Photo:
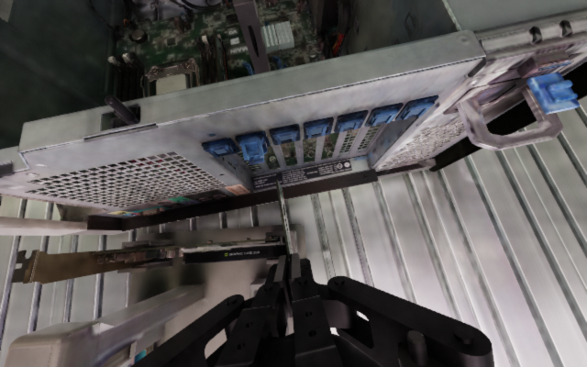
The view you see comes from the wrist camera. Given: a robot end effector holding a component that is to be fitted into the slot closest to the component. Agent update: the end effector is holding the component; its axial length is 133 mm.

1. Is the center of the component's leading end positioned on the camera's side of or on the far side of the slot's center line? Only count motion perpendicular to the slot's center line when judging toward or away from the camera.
far side

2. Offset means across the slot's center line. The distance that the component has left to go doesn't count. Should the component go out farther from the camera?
No
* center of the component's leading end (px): [278, 183]
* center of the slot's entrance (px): [254, 42]
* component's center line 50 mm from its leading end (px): [289, 243]
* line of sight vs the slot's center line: 39°
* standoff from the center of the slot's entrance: 133.6 mm
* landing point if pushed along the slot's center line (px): [257, 60]
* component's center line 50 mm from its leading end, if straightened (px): [289, 243]
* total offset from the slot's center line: 19.4 mm
